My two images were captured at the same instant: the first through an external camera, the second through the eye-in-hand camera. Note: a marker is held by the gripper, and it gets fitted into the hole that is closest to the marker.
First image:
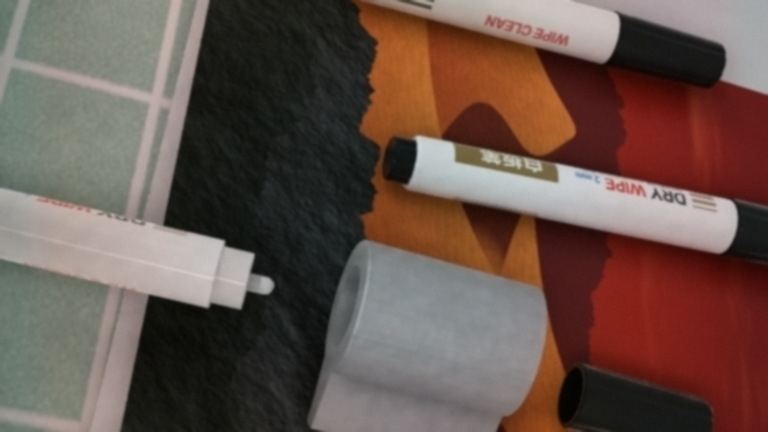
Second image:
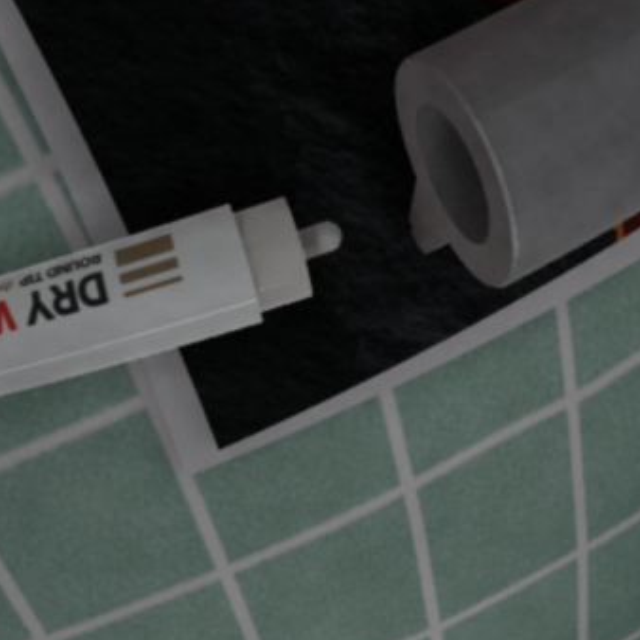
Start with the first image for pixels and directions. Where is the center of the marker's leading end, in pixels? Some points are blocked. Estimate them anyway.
[273, 287]
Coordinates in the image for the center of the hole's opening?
[346, 305]
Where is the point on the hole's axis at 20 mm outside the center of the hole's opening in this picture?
[263, 283]
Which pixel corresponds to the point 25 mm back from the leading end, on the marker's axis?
[165, 262]
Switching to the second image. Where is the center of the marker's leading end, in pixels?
[340, 231]
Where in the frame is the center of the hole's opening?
[451, 174]
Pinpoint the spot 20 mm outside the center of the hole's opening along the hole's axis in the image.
[323, 237]
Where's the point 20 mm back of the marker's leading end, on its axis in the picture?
[197, 277]
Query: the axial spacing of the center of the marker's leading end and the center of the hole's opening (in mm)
17.5 mm
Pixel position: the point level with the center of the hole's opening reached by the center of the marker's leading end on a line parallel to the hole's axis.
[452, 176]
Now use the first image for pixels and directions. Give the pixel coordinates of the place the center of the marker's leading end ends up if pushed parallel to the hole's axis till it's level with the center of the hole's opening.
[346, 306]
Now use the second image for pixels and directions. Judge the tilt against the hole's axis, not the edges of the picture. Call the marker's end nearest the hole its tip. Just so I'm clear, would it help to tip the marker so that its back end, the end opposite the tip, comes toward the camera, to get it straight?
Yes
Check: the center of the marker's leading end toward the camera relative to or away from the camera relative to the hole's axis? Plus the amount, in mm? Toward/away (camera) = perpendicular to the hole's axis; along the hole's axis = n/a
Away, 0.1 mm
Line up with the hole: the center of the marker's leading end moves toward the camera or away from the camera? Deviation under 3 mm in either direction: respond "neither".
neither
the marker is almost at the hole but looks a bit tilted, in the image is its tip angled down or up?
its tip is angled down.
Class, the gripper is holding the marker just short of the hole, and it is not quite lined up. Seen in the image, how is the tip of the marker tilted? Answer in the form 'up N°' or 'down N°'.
down 6.8°
